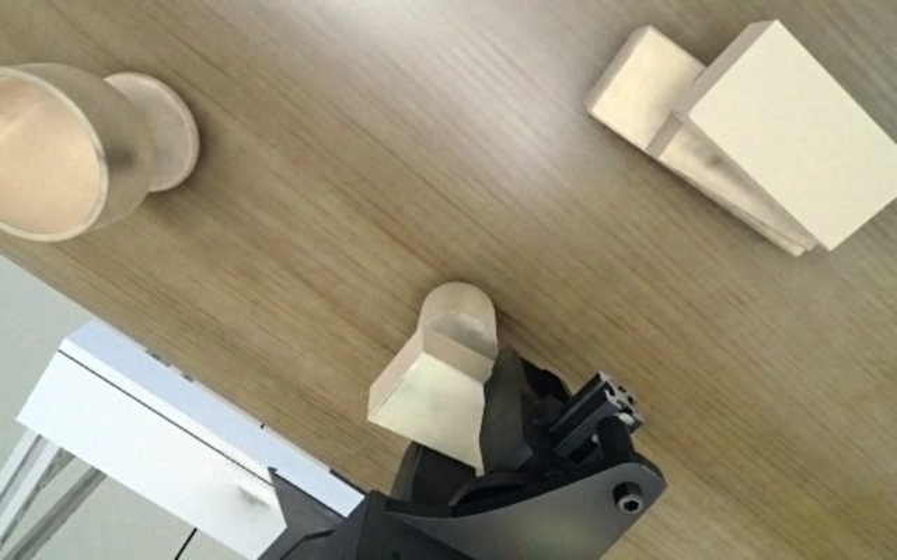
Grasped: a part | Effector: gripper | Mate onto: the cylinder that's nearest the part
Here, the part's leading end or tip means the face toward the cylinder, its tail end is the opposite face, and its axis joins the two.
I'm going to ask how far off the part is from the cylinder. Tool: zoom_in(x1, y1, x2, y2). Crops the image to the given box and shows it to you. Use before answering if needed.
zoom_in(280, 210, 630, 560)
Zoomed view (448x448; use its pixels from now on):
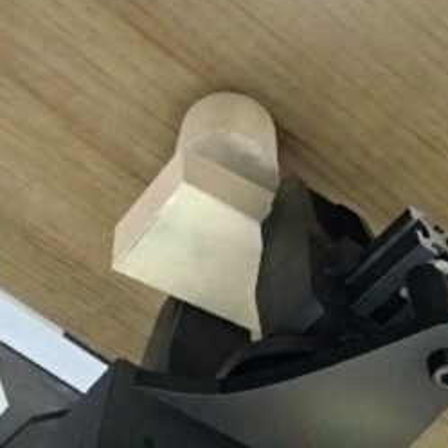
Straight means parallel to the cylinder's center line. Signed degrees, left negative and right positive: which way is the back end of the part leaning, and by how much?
+6°
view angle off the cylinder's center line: 29°
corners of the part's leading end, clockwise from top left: x=182, y=144, x=377, y=248, x=304, y=316, x=114, y=227
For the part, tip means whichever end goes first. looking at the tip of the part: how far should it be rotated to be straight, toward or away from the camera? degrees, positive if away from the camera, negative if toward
+9°
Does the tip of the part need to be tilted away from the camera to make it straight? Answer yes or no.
yes
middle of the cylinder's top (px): x=224, y=181
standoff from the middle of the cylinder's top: 16 mm
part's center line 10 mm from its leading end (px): x=253, y=266
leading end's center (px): x=249, y=238
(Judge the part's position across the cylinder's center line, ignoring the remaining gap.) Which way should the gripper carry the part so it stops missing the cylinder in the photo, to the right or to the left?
It should carry it to the left.
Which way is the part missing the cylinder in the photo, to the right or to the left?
It's missing it to the right.
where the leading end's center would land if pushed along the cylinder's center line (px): x=249, y=204
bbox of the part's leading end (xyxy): [114, 144, 377, 316]
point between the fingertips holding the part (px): x=258, y=254
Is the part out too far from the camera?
Yes
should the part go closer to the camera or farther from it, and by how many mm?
closer to the camera, 7 mm
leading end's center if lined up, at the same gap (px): x=221, y=212
